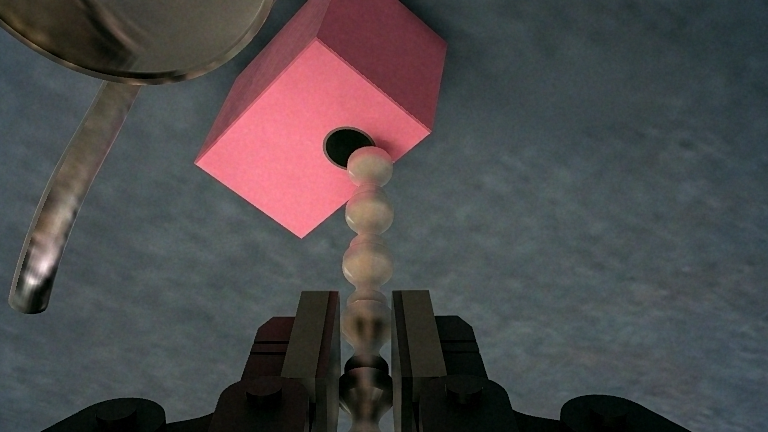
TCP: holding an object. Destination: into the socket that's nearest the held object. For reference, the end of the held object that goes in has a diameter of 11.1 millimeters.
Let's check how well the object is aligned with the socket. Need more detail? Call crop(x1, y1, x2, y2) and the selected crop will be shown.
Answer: crop(240, 70, 460, 290)
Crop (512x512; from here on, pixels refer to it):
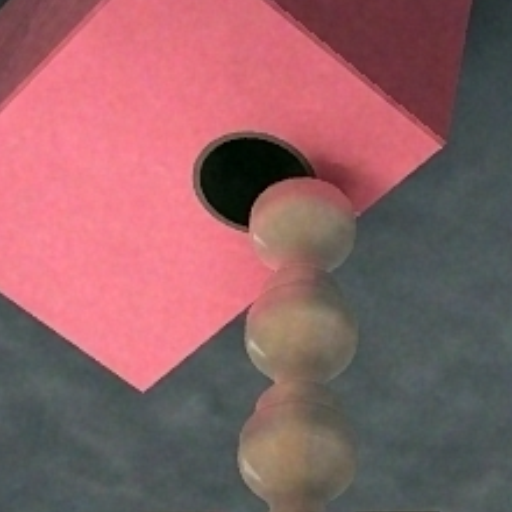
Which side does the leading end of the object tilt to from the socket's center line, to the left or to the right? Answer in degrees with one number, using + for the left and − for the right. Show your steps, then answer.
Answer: Leading end at (302, 213)
30 mm back along its center line: (298, 421)
If it were straight, that would be at (251, 412)
The difference has a component of 47.6 px to the right
At about 10.79 px/mm, that's 47.6 / 10.79 = 4.4 mm
Its tail end leans asin(4.4 / 30) = 8° that way, so its leading end points to the left
=> 8
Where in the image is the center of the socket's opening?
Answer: (254, 183)
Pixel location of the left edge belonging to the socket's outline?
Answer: (199, 168)
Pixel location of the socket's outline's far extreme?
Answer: (243, 226)
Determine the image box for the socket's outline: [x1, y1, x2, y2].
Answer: [199, 137, 310, 228]
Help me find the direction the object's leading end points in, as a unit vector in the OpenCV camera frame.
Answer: [0.00, -0.69, 0.72]
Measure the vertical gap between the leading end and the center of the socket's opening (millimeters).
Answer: 3.6 mm
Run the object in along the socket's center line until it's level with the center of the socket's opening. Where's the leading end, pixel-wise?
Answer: (308, 192)
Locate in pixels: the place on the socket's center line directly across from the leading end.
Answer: (248, 204)
